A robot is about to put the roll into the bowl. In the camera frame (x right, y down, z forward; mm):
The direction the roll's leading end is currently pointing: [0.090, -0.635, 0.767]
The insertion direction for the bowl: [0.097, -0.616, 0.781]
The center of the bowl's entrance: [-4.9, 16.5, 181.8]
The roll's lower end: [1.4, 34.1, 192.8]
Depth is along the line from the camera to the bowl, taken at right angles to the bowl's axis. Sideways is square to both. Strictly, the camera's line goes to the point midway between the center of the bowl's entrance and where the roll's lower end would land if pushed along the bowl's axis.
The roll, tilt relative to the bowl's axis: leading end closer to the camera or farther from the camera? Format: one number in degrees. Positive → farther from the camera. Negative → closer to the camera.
-1

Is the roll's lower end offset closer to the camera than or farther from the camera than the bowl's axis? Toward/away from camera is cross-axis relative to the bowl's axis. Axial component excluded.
farther

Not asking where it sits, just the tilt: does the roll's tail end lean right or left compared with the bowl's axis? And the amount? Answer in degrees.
1° right

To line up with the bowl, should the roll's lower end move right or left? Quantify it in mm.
9 mm left
